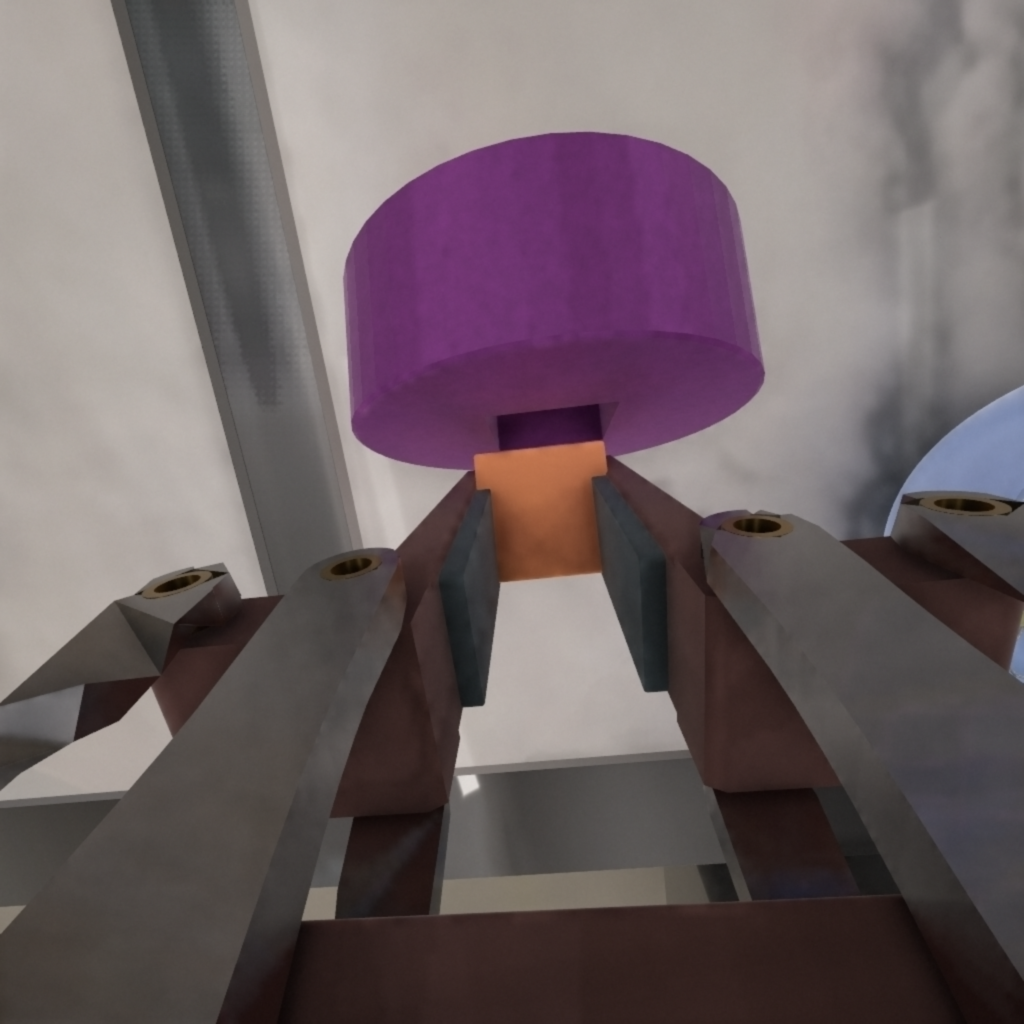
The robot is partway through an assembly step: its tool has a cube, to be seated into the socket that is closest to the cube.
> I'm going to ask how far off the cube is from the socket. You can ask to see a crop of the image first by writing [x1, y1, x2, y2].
[310, 310, 670, 670]
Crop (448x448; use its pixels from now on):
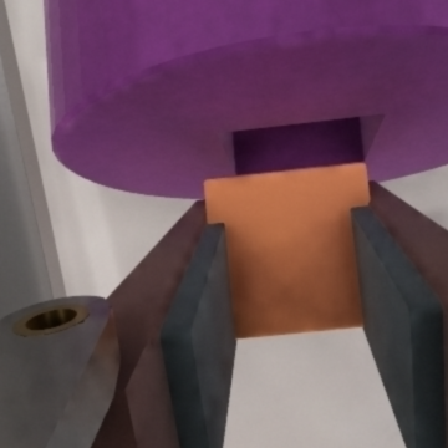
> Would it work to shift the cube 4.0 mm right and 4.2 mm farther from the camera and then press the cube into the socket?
Yes. It's already straight, so go ahead.
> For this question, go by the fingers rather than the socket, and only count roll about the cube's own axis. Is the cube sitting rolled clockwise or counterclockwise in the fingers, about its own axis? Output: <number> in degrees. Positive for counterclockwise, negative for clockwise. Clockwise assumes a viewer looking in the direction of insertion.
-2
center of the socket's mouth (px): (300, 149)
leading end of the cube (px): (283, 189)
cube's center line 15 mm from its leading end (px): (291, 265)
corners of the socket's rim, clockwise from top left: (216, 133), (385, 113), (364, 161), (236, 175)
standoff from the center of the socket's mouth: 8.8 mm
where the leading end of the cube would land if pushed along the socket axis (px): (279, 145)
